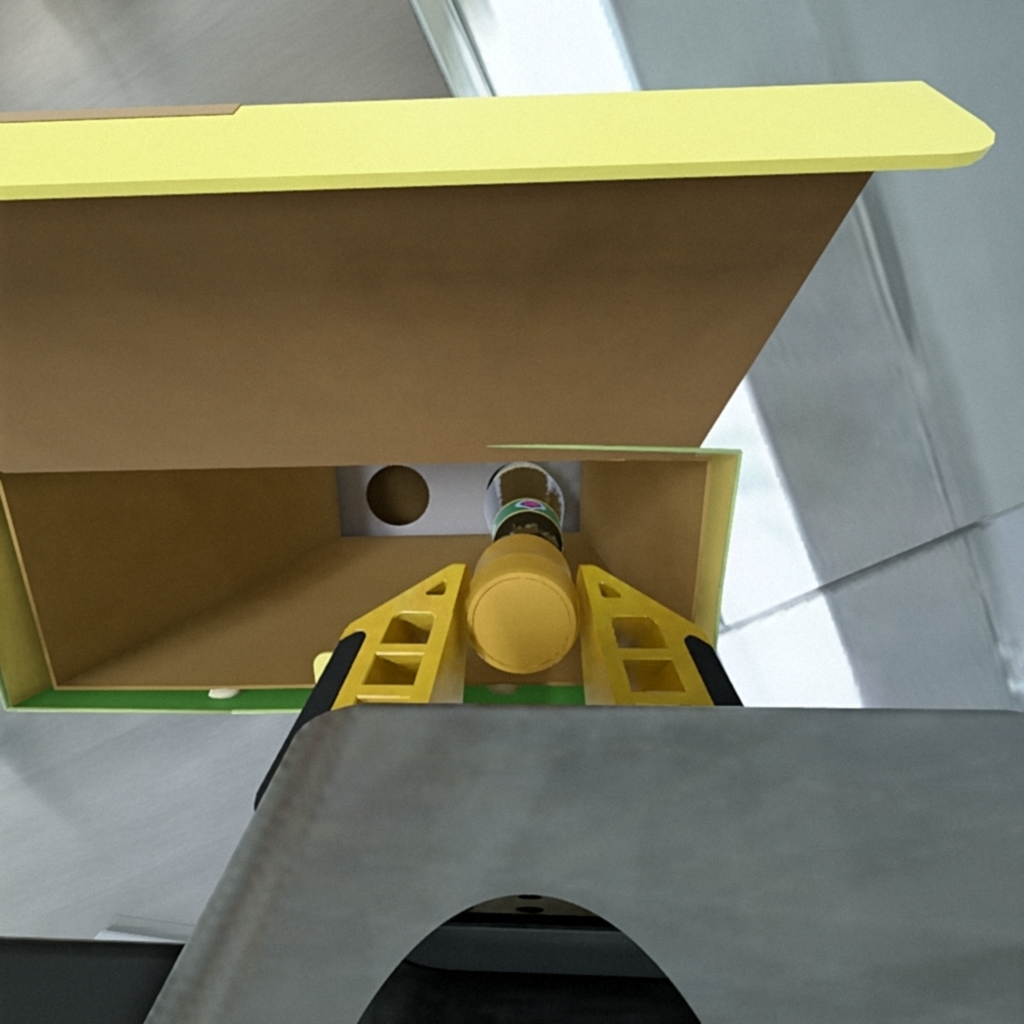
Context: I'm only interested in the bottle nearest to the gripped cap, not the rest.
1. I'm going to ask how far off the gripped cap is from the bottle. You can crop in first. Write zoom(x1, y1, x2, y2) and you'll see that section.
zoom(440, 460, 610, 630)
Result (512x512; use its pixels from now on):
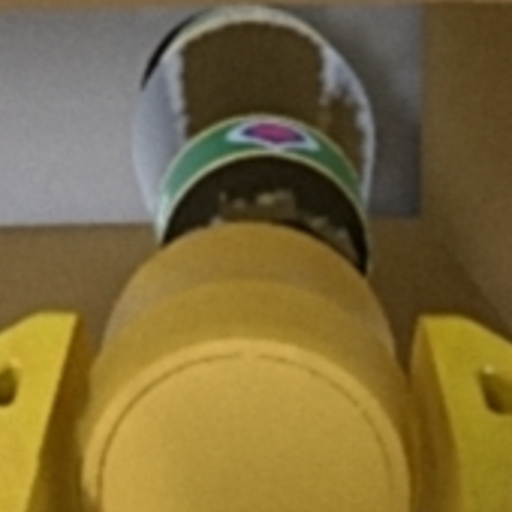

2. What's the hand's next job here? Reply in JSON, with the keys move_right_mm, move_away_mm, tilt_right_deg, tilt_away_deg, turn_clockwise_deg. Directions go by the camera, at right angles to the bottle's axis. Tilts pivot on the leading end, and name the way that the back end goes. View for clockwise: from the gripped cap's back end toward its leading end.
{"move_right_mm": 3.2, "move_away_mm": 2.7, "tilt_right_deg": 1, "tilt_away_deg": -1, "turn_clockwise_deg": 0}
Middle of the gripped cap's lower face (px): (248, 360)
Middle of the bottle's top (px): (270, 314)
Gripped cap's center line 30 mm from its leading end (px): (245, 475)
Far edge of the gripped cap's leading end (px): (257, 492)
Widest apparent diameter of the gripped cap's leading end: 286 px
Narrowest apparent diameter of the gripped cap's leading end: 270 px
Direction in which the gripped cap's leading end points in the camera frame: [0.03, -0.19, 0.98]
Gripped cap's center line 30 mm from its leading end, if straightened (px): (251, 471)
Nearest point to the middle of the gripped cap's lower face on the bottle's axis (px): (276, 379)
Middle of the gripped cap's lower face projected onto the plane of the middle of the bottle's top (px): (245, 297)
